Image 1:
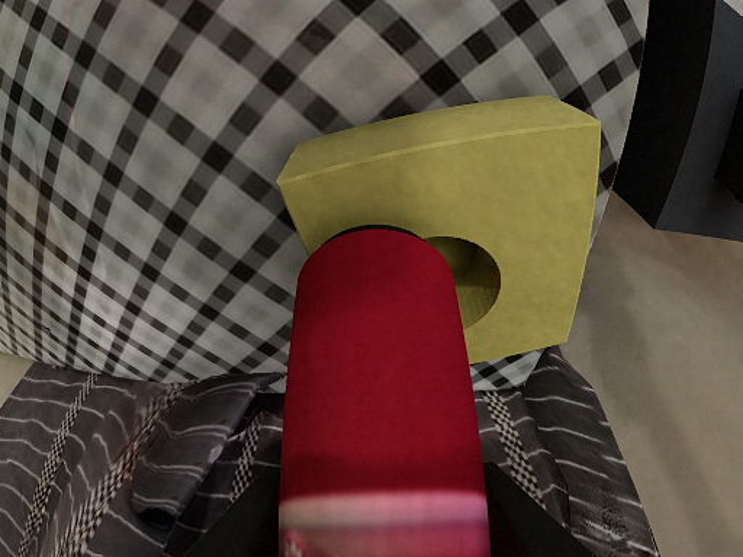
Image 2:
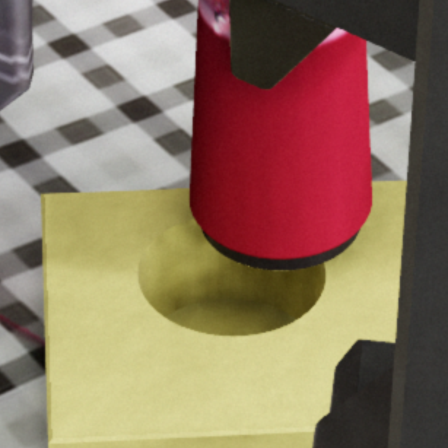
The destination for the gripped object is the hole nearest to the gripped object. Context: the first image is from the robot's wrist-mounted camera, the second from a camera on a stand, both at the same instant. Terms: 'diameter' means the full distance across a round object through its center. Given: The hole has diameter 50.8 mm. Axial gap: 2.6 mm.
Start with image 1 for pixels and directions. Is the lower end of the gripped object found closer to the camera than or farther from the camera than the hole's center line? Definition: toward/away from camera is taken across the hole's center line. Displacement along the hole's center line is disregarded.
closer
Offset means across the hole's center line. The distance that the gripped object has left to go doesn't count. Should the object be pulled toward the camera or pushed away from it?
pushed
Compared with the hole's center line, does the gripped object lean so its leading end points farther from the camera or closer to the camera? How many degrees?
closer, 1°
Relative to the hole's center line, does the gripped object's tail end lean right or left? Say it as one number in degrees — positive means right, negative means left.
0
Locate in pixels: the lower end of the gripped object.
(375, 279)
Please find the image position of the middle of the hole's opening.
(434, 294)
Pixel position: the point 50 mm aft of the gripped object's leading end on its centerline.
(379, 418)
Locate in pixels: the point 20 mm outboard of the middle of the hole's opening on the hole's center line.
(442, 336)
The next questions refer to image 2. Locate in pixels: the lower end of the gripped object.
(280, 220)
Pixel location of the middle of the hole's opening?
(231, 273)
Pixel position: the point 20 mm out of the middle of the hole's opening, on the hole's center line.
(233, 216)
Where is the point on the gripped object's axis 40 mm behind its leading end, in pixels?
(281, 104)
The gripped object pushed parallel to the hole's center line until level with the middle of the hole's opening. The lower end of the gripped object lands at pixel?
(280, 227)
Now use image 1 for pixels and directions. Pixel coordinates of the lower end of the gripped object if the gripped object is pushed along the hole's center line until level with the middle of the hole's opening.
(374, 274)
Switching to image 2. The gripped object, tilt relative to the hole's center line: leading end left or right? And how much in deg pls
right, 1°
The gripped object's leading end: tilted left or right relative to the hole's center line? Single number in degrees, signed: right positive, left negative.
+1
